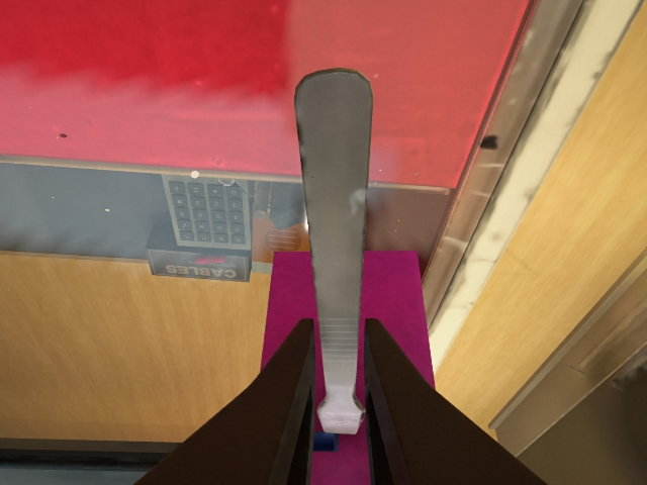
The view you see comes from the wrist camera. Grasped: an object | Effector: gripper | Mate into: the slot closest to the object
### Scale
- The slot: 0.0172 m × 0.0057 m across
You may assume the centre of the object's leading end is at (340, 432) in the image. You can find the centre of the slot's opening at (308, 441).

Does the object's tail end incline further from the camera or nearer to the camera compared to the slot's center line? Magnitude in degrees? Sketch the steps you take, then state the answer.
If it were straight, the object would be seen about 20° from end-on
It's seen about 21° from end-on
Its tail end leans 21 - 20 = 1° further from the camera, so its leading end points nearer to the camera
Final answer: Further, 1°

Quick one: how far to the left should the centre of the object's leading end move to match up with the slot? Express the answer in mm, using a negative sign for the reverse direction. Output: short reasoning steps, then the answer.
Leading end at (340, 432), slot at (308, 441)
Gap along the axis ≈ 7.8 mm
Pushed straight in, it lands at (340, 441)
Its miss has a component of 32.7 px to the right
Scale that way ≈ 3.07 px/mm
Offset = 32.7 / 3.07 = 10.7 mm
Final answer: 10.7

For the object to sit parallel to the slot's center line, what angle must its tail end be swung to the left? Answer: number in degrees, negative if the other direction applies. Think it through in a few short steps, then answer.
Leading end at (340, 432)
50 mm back along its center line: (338, 352)
If it were straight, that would be at (338, 354)
The difference has a component of 0.5 px to the right
At about 4.21 px/mm, that's 0.5 / 4.21 = 0.1 mm
Its tail end leans asin(0.1 / 50) = 0° that way
Final answer: 0

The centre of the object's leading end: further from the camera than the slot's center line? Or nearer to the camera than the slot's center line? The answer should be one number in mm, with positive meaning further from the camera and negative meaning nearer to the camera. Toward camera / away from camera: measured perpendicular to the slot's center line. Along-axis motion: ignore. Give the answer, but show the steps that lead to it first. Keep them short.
Leading end at (340, 432), slot at (308, 441)
Gap along the axis ≈ 7.8 mm
Pushed straight in, it lands at (340, 441)
Its miss has a component of 4.4 px nearer to the camera
Scale that way ≈ 3.12 px/mm
Offset = 4.4 / 3.12 = 1.4 mm
Final answer: -1.4

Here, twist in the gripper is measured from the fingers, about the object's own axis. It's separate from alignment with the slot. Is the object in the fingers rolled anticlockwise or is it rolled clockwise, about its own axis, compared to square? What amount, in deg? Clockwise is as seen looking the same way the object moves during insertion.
Clockwise, 1°

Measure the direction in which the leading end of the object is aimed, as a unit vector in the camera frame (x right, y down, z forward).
[0.04, 0.67, 0.74]
